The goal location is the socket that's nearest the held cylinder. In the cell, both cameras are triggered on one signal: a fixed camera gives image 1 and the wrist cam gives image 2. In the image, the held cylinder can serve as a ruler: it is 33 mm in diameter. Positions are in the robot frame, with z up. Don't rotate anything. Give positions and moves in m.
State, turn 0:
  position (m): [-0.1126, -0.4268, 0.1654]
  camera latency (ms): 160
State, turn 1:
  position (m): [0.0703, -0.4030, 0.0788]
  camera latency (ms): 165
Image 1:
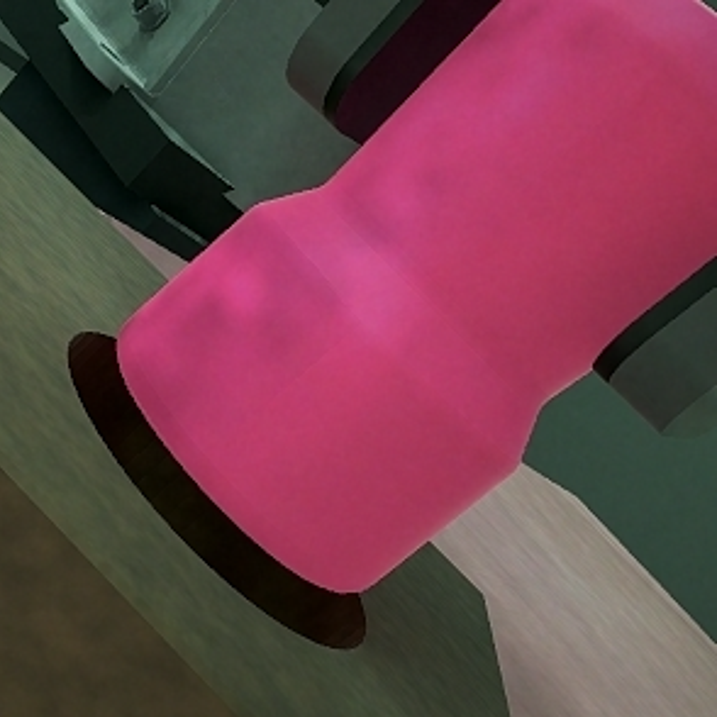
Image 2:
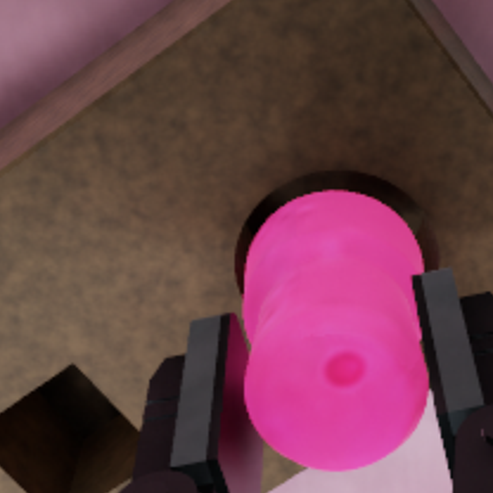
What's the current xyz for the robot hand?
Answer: [0.0703, -0.4030, 0.0788]

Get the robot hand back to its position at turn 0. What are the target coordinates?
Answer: [-0.1126, -0.4268, 0.1654]

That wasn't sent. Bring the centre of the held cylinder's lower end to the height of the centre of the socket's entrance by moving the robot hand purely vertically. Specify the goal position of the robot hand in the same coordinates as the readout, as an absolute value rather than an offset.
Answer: [0.0703, -0.4030, 0.0771]
